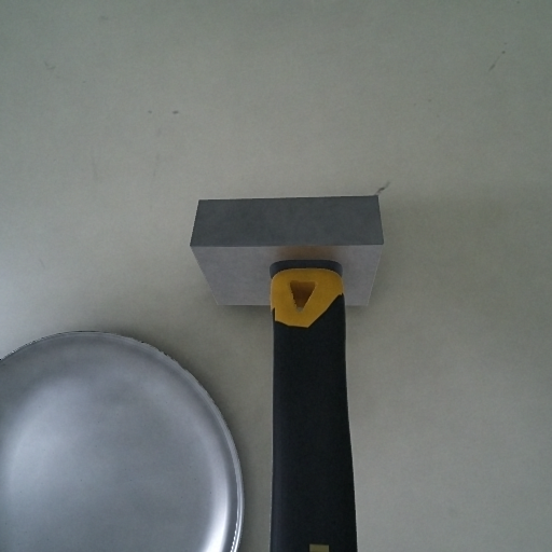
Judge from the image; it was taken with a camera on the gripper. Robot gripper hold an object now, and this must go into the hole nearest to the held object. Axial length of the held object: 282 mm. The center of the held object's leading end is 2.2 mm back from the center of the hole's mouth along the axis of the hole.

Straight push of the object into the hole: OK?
Not yet. Tilt the object's rear end 5 degrees to the far side, pivoting on its leading end. Then guide it straight in.
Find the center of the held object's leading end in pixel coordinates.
(306, 277)
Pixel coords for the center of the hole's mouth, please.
(305, 273)
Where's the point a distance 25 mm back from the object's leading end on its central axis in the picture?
(306, 321)
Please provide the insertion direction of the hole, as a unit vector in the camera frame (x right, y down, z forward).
[0.05, -0.85, 0.52]
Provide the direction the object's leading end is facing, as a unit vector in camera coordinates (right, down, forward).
[0.04, -0.81, 0.59]
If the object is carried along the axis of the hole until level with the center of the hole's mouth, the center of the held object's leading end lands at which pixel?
(306, 273)
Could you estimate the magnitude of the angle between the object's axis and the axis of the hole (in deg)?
5 degrees
